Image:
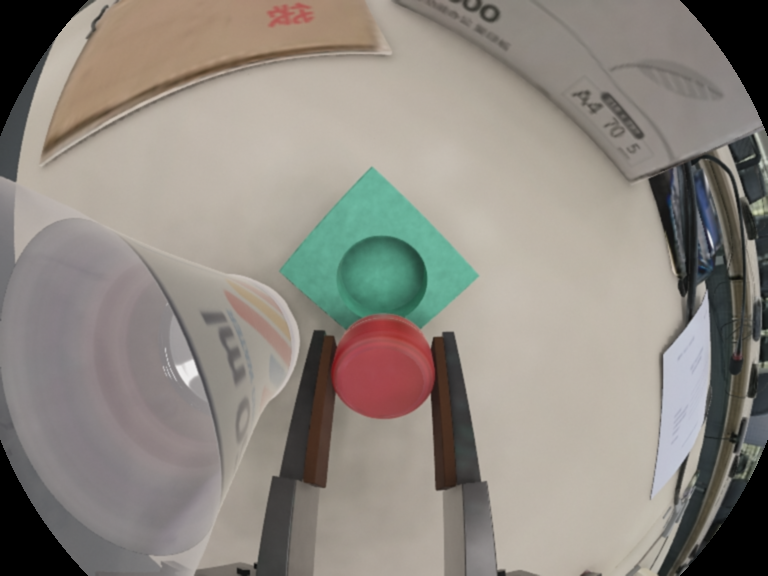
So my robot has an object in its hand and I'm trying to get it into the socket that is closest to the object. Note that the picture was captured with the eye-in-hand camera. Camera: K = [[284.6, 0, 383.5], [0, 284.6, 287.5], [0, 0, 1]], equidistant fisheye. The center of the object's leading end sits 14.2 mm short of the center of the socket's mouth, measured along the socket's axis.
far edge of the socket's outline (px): (379, 322)

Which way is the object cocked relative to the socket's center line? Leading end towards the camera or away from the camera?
away
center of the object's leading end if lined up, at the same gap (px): (380, 295)

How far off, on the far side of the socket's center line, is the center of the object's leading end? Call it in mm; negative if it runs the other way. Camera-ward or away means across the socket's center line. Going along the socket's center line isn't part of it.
+22.5
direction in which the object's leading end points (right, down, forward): [0.02, -0.26, 0.97]
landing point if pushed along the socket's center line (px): (384, 335)
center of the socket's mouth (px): (381, 281)
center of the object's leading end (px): (383, 355)
